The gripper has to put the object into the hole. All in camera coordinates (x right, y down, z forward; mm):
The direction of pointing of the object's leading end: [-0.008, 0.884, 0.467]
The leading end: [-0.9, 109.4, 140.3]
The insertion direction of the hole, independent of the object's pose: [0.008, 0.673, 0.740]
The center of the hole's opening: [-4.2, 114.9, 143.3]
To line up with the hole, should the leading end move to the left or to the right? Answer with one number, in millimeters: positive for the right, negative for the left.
-3.3
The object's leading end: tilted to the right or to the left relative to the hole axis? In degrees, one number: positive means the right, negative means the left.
-1
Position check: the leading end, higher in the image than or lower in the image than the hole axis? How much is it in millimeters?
2.0 mm higher
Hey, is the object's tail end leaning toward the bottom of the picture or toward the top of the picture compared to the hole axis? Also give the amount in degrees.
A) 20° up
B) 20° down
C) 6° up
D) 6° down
A
